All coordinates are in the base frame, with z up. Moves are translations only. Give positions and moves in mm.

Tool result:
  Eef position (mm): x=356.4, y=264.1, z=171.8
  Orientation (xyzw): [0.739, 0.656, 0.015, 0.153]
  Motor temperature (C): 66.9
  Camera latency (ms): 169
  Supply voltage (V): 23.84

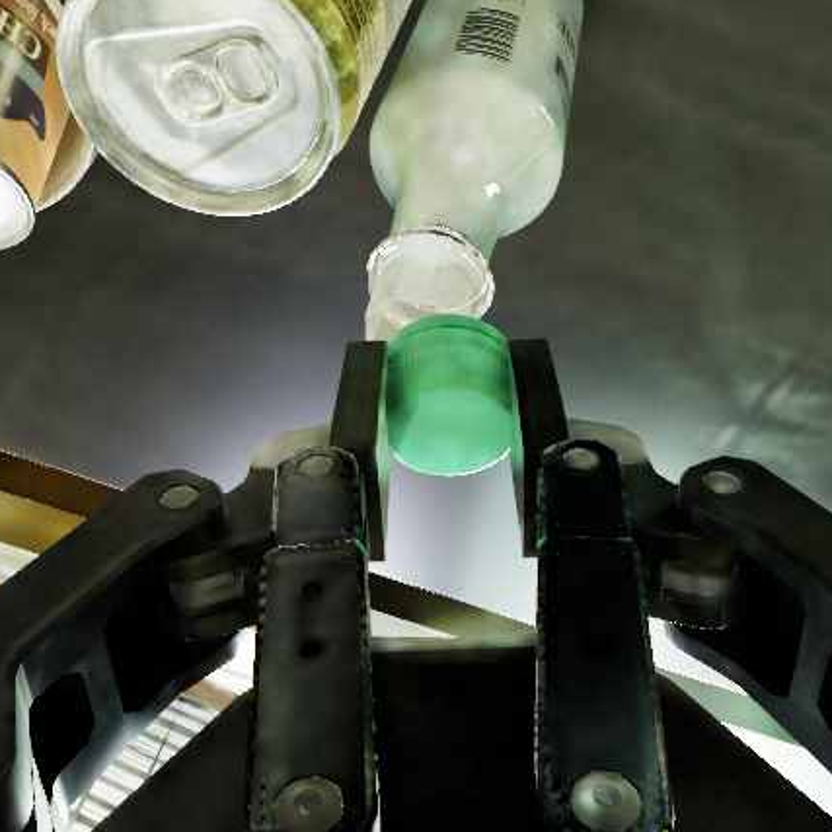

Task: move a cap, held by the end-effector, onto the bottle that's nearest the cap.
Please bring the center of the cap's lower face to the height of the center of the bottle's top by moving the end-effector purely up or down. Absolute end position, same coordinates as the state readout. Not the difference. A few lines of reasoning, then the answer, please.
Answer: Now at x=356.4, y=264.1, z=171.8
Move by x=0.0, y=0.0, z=-4.9
x: 356.4 + 0.0 = 356.4
y: 264.1 + 0.0 = 264.1
z: 171.8 - 4.9 = 166.9
Answer: x=356.4, y=264.1, z=166.9
